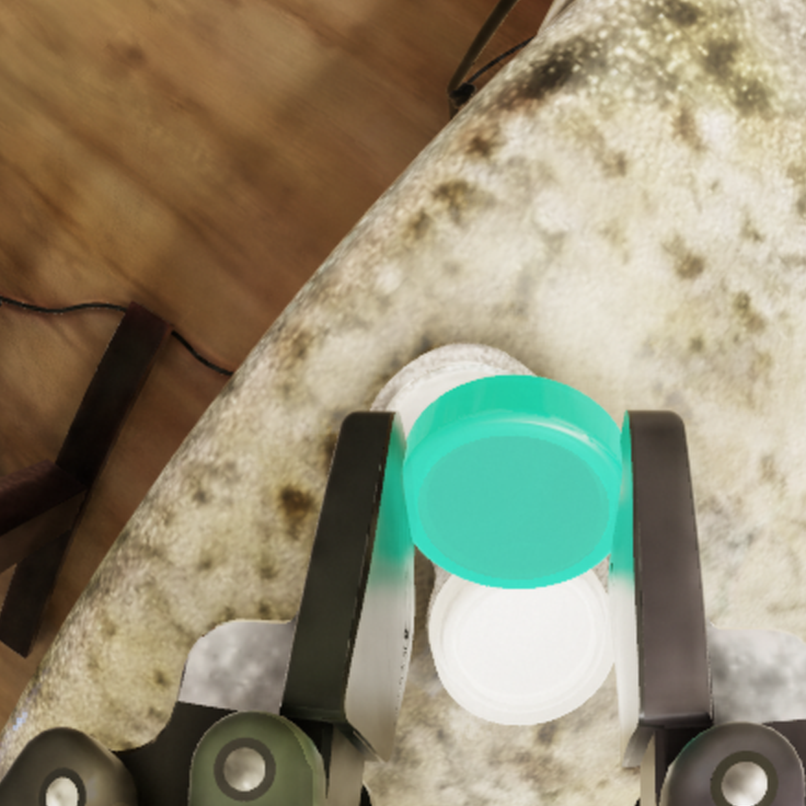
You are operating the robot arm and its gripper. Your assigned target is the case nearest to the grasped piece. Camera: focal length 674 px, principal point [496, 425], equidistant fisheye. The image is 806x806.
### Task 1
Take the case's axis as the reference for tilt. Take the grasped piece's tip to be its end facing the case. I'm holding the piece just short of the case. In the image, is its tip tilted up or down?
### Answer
Up
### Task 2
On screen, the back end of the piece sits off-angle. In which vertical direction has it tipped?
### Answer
Down
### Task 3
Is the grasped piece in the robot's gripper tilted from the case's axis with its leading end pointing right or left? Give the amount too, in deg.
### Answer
11 degrees right
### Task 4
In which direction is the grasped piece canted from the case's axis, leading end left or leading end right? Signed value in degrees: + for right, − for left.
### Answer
11
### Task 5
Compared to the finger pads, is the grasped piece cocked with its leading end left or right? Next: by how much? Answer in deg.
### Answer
0 degrees
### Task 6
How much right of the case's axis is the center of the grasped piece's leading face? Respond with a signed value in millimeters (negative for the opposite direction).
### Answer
6
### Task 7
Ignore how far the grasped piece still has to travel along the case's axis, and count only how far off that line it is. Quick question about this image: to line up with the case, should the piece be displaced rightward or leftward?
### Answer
It should be displaced leftward.
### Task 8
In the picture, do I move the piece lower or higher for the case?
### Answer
Move it higher in the picture.
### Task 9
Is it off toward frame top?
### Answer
No
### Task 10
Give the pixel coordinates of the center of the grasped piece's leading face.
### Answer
[515, 472]
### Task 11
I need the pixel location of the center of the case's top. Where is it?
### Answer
[467, 454]
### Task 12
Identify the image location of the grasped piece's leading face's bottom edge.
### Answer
[517, 553]
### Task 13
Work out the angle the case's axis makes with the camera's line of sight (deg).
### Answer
12
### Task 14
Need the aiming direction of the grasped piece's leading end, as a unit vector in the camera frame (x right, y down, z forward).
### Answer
[0.06, -0.56, 0.83]
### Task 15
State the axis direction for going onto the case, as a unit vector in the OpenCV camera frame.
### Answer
[-0.13, -0.14, 0.98]
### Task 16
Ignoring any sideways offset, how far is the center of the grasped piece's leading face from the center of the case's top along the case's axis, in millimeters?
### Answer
Unclear when looking along the axis: about 6 to 17 mm. A look from the side would help.
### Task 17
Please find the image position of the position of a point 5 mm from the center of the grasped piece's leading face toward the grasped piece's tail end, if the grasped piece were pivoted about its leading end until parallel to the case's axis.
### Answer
[522, 480]
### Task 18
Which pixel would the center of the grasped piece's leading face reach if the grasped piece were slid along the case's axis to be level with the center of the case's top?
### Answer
[505, 458]
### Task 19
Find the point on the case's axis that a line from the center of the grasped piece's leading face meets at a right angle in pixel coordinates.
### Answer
[474, 468]
